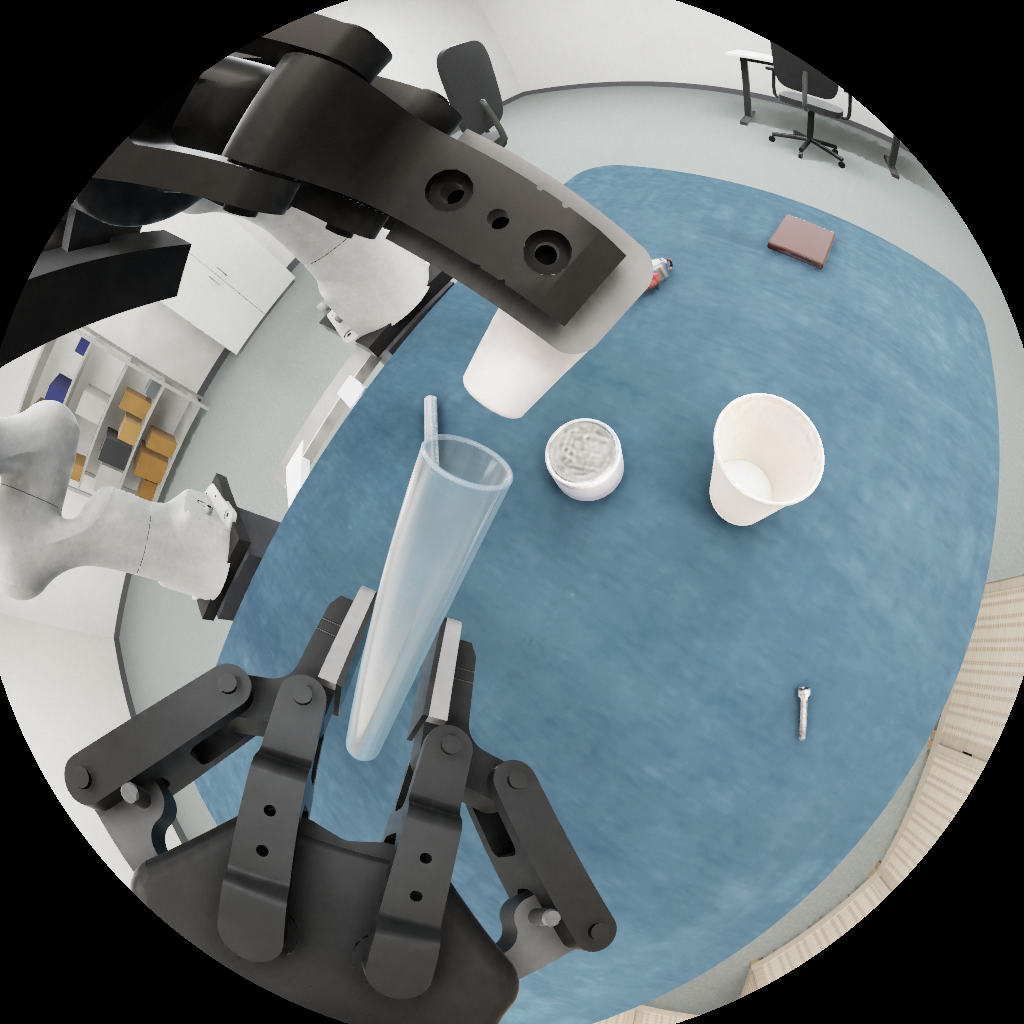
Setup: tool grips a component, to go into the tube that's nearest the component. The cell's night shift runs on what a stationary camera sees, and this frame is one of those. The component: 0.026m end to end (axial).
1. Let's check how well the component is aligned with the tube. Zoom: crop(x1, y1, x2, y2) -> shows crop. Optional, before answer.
crop(360, 280, 590, 510)
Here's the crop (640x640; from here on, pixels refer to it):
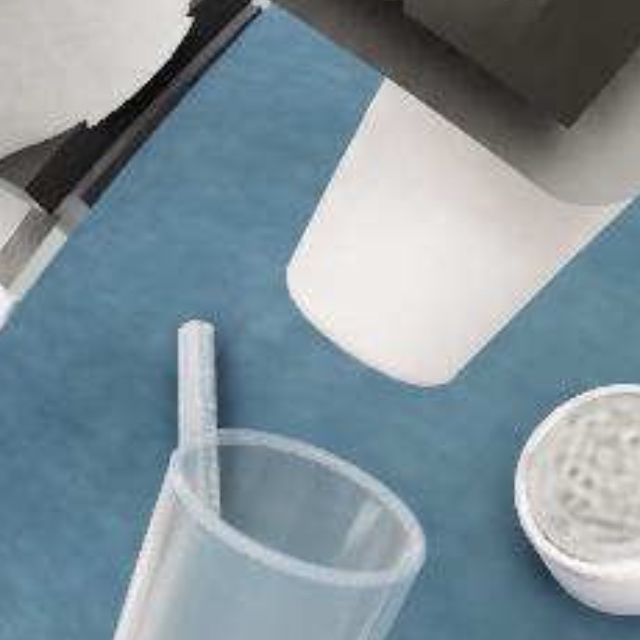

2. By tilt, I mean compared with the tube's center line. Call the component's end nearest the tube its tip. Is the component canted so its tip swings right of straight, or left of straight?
Left

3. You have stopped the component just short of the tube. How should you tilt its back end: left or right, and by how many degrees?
Left, 11°

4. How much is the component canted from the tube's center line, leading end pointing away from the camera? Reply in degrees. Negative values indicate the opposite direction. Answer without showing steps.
4

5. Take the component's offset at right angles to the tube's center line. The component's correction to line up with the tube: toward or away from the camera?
Toward

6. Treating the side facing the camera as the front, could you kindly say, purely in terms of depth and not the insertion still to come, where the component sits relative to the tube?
Behind it
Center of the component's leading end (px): [366, 327]
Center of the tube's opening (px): [303, 495]
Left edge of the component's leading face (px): [283, 273]
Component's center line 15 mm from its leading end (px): [481, 170]
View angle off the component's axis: 71 degrees
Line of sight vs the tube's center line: 65 degrees
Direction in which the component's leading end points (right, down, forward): [-0.56, 0.65, 0.51]
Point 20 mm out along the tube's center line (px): [406, 259]

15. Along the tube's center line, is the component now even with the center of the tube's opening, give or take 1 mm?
No
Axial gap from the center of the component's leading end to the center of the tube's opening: 12.9 mm
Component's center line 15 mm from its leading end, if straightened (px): [447, 149]
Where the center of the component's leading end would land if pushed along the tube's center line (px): [306, 467]
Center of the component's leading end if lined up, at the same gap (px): [367, 347]
